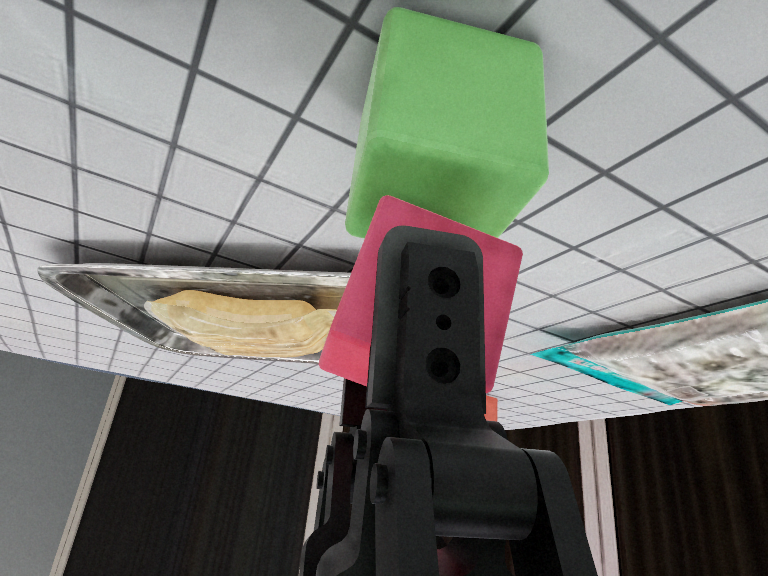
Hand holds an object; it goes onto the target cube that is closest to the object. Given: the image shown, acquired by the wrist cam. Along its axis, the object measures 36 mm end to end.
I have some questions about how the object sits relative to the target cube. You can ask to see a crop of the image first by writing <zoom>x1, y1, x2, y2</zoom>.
<zoom>280, 0, 660, 380</zoom>
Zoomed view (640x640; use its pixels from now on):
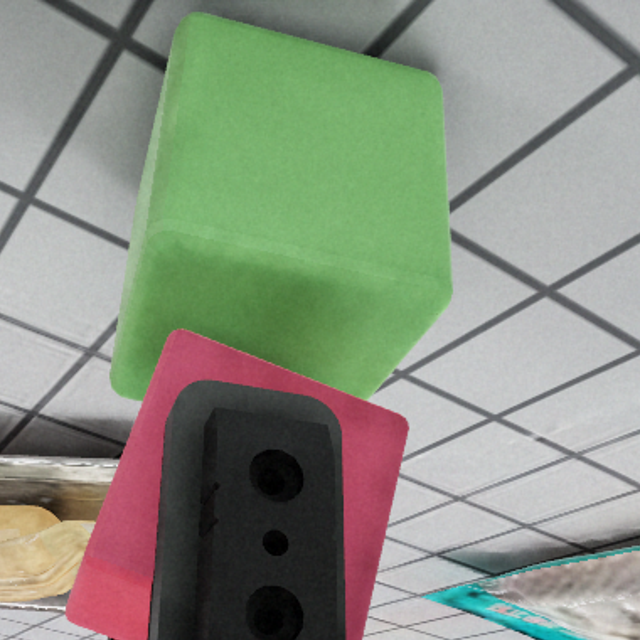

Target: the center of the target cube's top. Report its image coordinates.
(260, 358)

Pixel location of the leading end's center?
(259, 423)

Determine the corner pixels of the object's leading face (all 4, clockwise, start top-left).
(174, 319), (415, 414), (323, 501), (135, 429)

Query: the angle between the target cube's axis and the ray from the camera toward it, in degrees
56°

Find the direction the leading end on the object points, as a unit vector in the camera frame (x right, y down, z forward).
[0.30, -0.86, 0.41]

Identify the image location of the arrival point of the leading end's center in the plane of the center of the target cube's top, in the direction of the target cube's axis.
(264, 334)

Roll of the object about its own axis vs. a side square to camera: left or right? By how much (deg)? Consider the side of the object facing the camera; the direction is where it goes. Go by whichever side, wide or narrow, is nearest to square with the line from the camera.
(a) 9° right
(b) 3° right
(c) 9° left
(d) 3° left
a

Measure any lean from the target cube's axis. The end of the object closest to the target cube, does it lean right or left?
It leans right.

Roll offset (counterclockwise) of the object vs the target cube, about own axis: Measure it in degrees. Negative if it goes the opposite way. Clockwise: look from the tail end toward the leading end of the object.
0

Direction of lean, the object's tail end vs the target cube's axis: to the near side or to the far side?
near side

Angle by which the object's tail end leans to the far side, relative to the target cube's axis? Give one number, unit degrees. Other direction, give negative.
-2

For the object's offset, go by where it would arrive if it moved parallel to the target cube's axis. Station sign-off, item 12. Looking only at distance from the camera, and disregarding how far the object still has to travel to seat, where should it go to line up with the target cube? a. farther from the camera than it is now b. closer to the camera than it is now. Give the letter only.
a

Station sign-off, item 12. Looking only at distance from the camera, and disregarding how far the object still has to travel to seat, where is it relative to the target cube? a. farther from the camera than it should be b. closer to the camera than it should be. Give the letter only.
b

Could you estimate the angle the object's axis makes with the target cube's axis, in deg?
12°
